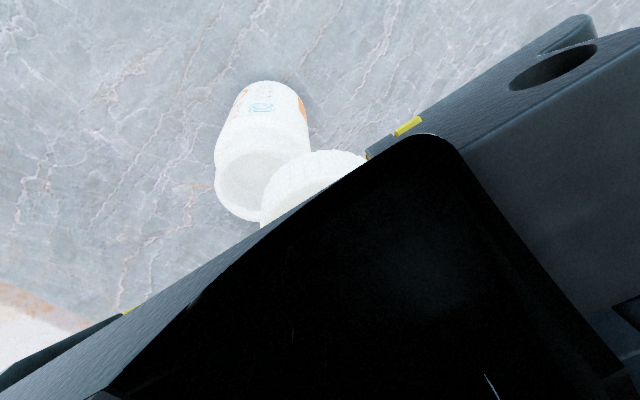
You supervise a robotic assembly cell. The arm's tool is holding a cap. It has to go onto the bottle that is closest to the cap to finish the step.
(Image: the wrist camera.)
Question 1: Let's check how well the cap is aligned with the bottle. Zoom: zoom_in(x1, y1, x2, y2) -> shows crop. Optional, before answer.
zoom_in(130, 0, 500, 370)
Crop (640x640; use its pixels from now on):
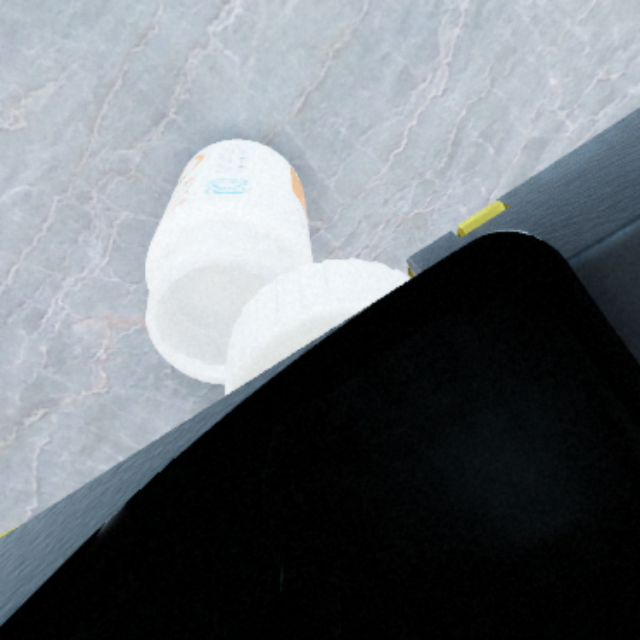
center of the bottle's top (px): (225, 326)
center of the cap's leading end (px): (338, 356)
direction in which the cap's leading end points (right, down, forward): [-0.10, -0.58, 0.81]
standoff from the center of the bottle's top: 24 mm
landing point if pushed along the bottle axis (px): (327, 295)
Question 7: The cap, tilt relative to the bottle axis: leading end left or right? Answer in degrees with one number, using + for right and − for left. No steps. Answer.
-1
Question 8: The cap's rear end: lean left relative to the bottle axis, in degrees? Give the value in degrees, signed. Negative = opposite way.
-1
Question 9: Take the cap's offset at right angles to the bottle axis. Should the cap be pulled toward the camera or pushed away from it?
pushed
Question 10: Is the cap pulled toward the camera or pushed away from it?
pulled
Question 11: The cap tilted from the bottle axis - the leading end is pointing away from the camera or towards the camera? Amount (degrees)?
0 deg
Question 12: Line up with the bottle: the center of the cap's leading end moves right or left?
left
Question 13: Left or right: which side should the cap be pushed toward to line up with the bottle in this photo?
left
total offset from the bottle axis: 25 mm
